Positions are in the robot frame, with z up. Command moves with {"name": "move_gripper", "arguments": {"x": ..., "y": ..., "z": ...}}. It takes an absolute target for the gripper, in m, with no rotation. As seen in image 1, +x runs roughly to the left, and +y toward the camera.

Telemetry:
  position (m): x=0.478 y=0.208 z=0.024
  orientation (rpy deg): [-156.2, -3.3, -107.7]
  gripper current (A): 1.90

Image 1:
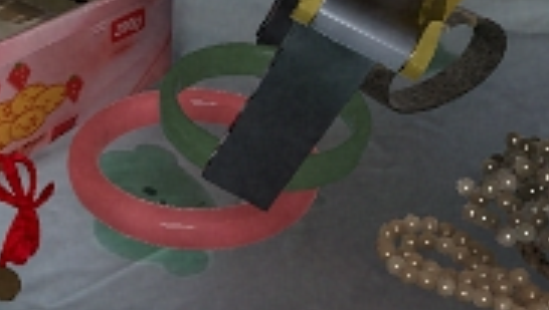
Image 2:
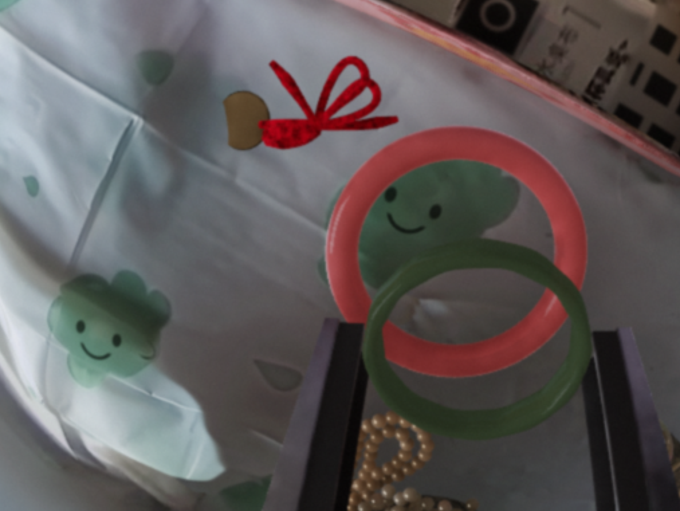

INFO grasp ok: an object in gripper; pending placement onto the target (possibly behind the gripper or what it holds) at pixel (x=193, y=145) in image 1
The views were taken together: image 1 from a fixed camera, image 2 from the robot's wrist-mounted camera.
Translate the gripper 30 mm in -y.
{"name": "move_gripper", "arguments": {"x": 0.478, "y": 0.178, "z": 0.024}}
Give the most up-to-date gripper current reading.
1.90 A
